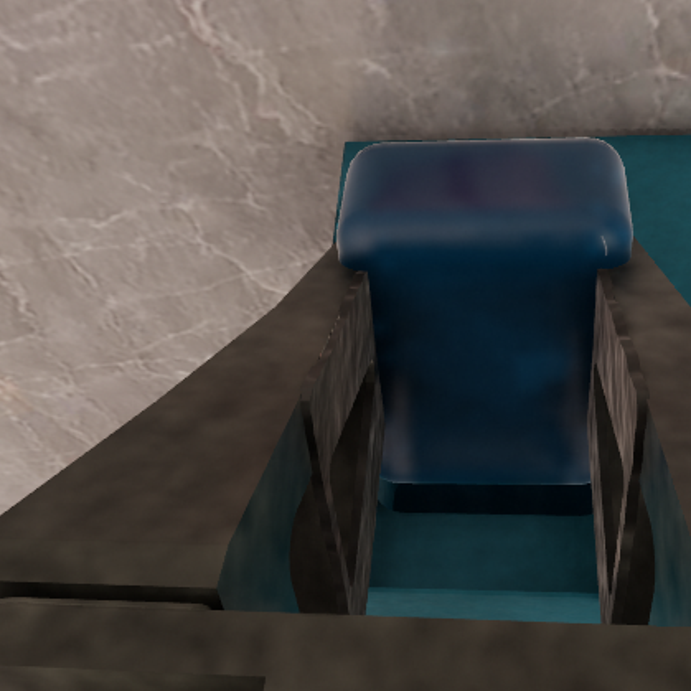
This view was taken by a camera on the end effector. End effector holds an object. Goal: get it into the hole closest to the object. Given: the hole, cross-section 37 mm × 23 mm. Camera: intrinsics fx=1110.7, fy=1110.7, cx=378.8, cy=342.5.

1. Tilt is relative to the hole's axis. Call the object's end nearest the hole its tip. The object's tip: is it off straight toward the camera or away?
Toward, by 11°.
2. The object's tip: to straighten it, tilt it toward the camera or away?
Away, by 11°.
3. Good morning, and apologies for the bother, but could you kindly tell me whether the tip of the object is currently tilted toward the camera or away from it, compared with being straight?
Toward
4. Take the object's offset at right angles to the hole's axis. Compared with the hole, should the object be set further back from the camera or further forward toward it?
Further back
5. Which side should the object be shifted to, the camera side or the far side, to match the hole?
The far side, 1.6 mm.
